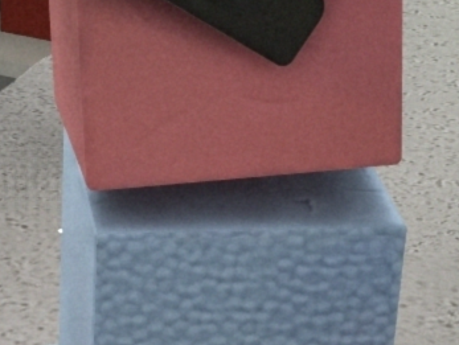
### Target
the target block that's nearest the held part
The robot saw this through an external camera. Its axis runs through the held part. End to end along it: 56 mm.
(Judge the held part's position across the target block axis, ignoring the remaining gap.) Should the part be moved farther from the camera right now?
Yes
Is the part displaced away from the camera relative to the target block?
No
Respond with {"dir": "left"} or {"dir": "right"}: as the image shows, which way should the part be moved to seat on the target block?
{"dir": "right"}
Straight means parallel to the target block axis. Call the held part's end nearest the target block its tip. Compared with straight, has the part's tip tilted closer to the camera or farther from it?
Closer to the camera.
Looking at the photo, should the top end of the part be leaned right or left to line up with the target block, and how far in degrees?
Right, 5°
